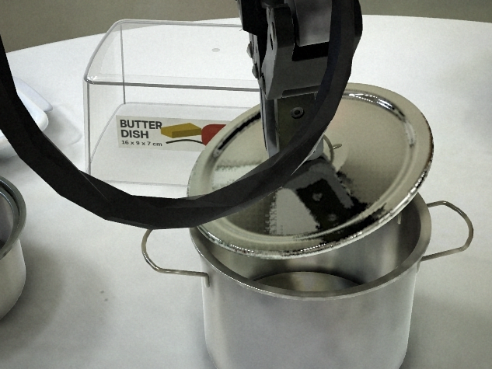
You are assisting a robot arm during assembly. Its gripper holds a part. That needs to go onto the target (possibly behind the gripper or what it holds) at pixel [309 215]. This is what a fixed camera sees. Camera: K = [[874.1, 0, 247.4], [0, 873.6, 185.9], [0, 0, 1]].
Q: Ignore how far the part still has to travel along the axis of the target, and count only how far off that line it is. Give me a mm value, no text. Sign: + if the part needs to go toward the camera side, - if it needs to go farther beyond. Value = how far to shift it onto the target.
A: 10.7
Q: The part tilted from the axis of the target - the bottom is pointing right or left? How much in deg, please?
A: Right, 16 degrees
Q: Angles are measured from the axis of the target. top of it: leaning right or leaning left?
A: left
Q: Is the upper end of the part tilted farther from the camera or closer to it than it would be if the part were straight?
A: closer
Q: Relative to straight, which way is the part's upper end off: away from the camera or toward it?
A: Its upper end is off toward the camera.
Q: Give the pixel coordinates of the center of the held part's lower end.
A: [306, 164]
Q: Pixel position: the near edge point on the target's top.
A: [307, 298]
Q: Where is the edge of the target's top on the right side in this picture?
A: [432, 218]
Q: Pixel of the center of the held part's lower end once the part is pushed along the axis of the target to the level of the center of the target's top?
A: [305, 199]
